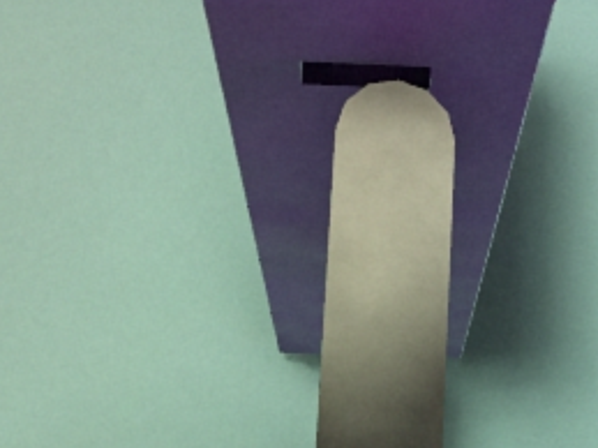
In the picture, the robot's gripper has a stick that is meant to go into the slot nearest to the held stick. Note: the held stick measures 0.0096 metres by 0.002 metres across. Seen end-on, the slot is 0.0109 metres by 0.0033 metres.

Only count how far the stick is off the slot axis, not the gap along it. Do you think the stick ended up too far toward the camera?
Yes
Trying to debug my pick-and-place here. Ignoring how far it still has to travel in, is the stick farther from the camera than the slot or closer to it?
Closer
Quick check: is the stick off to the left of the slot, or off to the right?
It's off to the right.
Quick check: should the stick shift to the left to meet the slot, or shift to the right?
It should shift to the left.
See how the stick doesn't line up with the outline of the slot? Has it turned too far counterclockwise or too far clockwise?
clockwise
